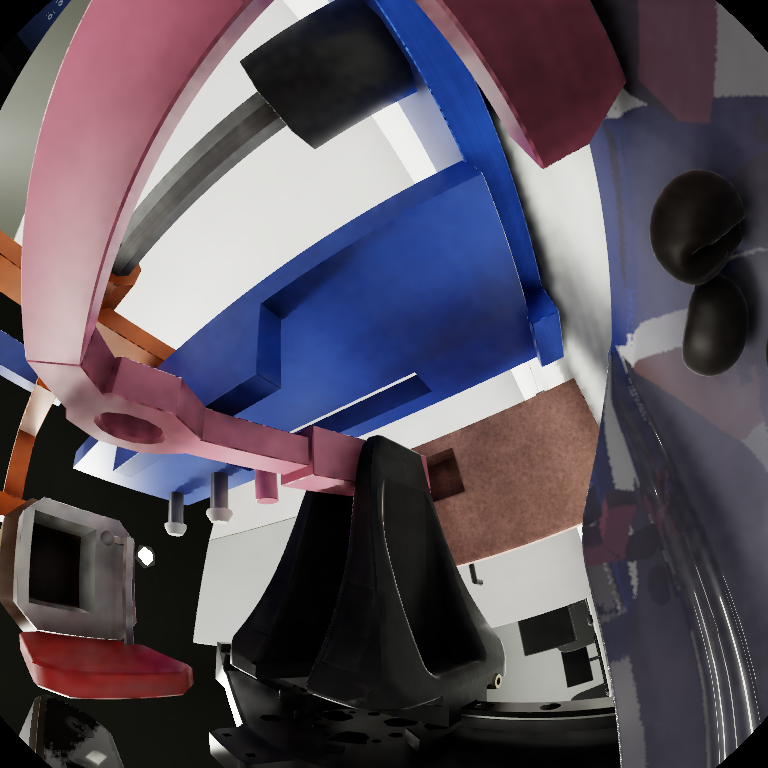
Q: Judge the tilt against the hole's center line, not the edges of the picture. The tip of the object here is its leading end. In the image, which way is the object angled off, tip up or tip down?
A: Tip up
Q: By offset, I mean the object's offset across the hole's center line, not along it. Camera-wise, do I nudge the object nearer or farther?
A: nearer
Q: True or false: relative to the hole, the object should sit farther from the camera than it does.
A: False
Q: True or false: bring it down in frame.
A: False
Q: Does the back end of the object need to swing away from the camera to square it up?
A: No
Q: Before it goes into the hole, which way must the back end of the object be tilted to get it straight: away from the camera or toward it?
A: The back end must be tilted 9.9° toward the camera.
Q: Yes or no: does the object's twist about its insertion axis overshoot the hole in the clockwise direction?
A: Yes
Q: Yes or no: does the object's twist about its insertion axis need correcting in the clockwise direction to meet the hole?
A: No
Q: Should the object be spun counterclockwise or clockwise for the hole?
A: Counterclockwise
